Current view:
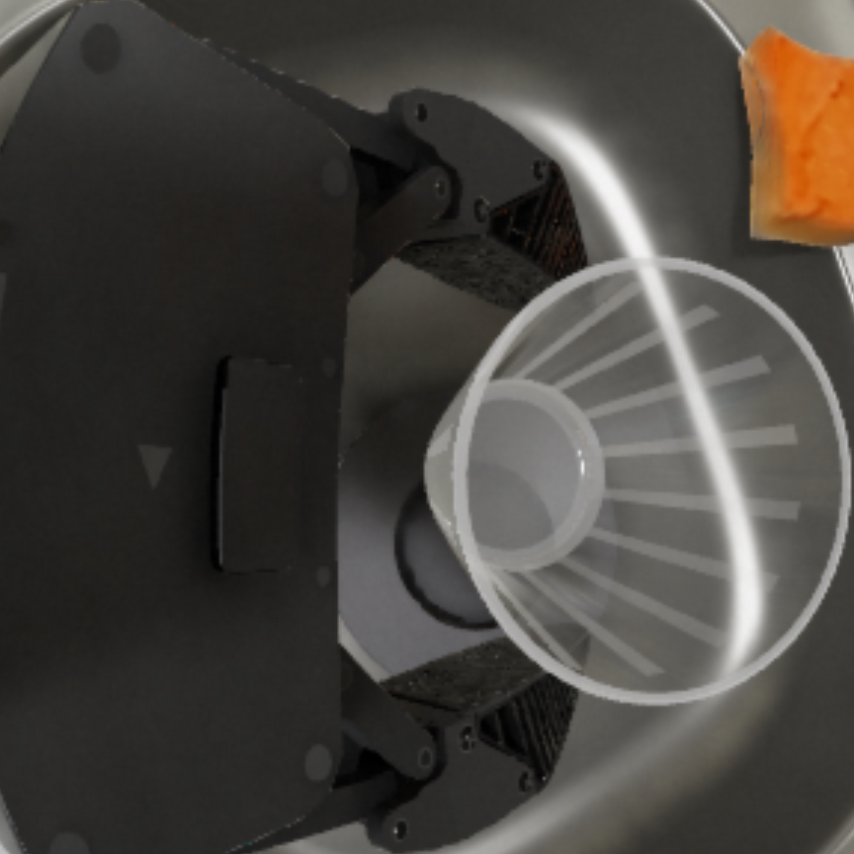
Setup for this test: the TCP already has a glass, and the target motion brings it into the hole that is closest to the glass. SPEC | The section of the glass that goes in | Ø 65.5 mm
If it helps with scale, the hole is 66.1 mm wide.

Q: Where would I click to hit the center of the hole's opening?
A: (476, 546)
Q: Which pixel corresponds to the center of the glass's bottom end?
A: (509, 474)
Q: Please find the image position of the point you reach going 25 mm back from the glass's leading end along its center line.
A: (529, 475)
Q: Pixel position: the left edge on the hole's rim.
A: (394, 545)
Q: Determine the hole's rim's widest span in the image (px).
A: 170
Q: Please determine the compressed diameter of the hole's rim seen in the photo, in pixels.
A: 160
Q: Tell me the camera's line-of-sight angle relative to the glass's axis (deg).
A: 15
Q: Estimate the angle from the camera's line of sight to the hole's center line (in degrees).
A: 13
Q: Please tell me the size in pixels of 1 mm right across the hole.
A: 2.4
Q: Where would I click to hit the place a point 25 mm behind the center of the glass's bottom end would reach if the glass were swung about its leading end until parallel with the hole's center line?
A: (527, 475)
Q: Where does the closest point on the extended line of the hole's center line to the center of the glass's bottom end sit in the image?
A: (493, 555)
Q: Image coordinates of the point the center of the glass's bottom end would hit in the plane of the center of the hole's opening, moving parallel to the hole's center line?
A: (491, 473)
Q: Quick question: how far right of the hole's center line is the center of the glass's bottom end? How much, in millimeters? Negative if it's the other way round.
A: +6
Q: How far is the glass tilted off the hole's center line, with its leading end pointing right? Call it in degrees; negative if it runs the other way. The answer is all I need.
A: -1
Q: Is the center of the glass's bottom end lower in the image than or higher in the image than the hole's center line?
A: higher
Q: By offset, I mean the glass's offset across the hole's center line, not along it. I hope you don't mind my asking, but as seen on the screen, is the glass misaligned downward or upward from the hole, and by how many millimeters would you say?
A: Upward, 28 mm
